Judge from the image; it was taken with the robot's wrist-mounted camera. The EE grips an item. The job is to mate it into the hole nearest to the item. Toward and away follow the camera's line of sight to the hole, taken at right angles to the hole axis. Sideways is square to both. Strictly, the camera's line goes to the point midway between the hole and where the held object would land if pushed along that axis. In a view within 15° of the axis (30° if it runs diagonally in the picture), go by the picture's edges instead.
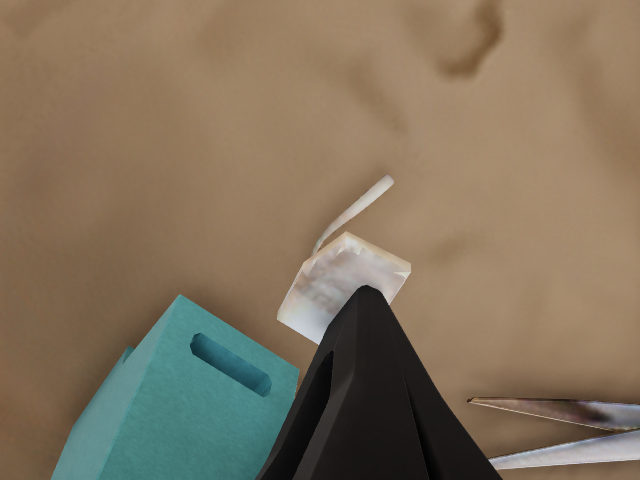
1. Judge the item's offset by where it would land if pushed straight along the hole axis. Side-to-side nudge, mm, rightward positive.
-6.1 mm

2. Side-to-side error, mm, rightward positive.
6.1 mm

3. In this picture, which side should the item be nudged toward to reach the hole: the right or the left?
It should be nudged toward the left.

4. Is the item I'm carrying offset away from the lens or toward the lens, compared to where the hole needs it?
It's offset toward the lens.

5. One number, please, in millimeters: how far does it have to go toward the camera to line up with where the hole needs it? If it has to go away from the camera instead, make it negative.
-9.0 mm

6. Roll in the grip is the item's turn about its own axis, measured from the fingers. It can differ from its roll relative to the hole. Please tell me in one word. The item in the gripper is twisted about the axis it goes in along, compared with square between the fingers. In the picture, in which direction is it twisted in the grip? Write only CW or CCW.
CW

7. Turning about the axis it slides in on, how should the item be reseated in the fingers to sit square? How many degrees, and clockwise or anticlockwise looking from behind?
3 degrees anticlockwise

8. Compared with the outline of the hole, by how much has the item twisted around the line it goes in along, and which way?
Anticlockwise, 4°.

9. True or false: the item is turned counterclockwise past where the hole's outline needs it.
True

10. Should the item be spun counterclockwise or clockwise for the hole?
Clockwise

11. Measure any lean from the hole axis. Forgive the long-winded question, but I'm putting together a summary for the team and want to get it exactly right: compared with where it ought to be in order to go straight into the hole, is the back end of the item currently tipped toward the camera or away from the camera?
Toward

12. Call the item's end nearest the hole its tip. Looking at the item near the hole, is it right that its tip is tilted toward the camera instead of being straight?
No

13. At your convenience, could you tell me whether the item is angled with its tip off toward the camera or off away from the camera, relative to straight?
Away
